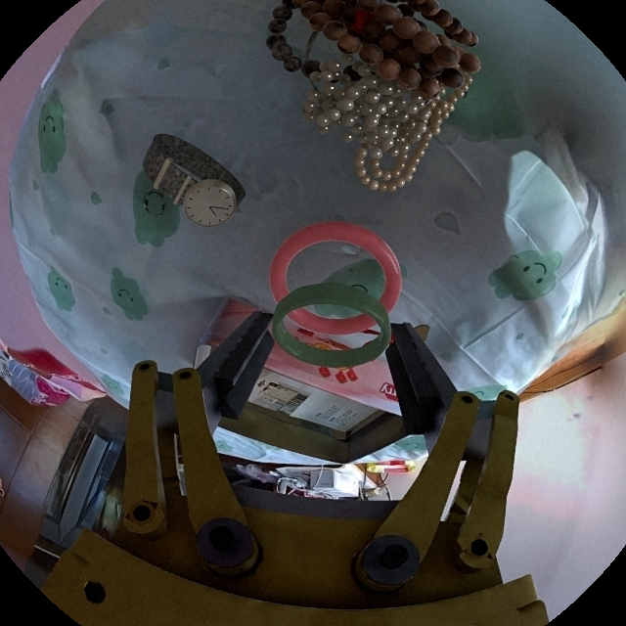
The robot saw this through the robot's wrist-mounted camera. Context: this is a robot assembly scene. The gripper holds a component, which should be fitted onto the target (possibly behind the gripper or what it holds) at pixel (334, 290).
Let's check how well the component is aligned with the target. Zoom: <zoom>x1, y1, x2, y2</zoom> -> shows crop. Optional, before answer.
<zoom>220, 120, 490, 390</zoom>
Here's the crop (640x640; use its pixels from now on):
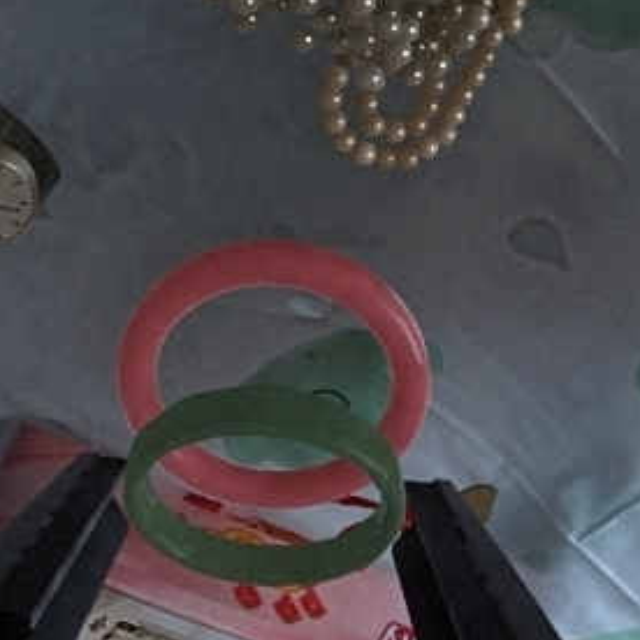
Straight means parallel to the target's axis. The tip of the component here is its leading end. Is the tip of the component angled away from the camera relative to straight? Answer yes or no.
no
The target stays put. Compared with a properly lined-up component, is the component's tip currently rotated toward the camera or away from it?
The tip is rotated 9.9° toward the camera.
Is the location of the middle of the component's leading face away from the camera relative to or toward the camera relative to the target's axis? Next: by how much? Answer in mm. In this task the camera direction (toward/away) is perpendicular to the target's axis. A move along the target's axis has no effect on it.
11 mm away
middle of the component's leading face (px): (265, 479)
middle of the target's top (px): (271, 403)
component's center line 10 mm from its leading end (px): (262, 512)
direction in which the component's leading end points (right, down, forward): [0.13, -0.77, 0.63]
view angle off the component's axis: 52.7°
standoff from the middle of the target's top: 18 mm
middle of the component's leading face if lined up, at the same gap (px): (267, 447)
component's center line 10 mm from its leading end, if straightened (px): (263, 508)
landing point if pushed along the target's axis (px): (269, 434)
